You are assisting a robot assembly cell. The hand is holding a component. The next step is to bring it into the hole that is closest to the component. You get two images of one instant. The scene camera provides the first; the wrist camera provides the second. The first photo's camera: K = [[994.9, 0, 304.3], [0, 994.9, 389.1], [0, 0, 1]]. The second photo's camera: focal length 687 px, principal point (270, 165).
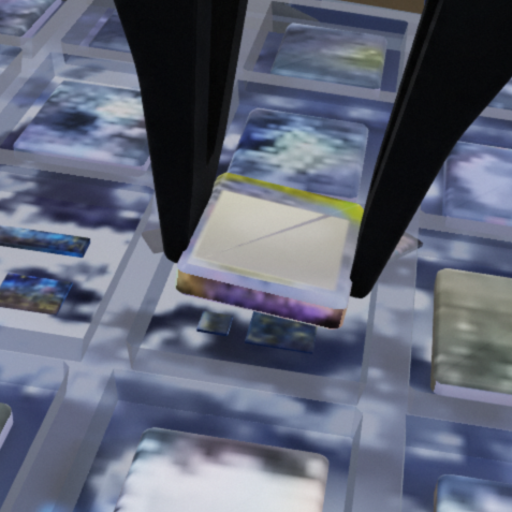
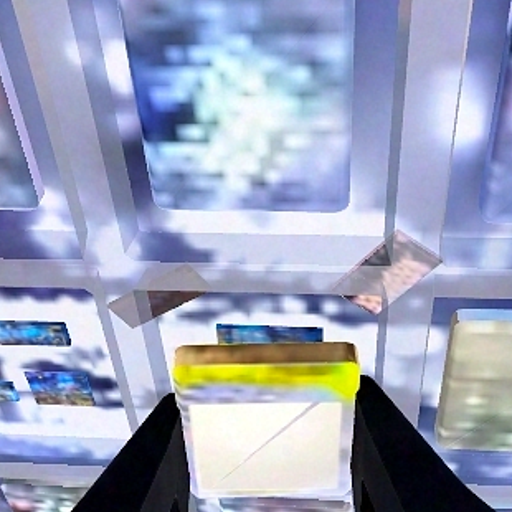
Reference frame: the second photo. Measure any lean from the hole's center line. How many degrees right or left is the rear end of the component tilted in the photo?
5° right.
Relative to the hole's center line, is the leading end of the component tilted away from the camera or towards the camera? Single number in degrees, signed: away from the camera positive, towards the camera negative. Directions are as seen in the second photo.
2
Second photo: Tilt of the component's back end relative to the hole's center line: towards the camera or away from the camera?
towards
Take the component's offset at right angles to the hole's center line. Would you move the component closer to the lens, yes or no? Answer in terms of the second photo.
No
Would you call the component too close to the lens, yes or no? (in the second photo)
Yes
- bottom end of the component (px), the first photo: (273, 259)
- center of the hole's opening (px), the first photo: (268, 277)
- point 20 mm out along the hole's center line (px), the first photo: (278, 168)
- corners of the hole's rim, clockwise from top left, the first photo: (188, 192), (385, 222), (367, 383), (122, 345)
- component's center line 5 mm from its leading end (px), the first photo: (278, 233)
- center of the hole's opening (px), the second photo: (266, 394)
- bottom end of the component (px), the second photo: (268, 409)
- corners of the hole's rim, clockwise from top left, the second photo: (132, 289), (390, 295), (375, 479), (173, 470)
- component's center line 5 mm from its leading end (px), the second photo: (268, 438)
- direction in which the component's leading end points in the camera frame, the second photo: [0.00, -0.56, 0.83]
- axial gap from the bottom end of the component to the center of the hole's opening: 3.2 mm
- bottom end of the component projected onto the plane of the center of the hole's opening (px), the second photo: (270, 392)
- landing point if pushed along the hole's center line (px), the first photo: (271, 276)
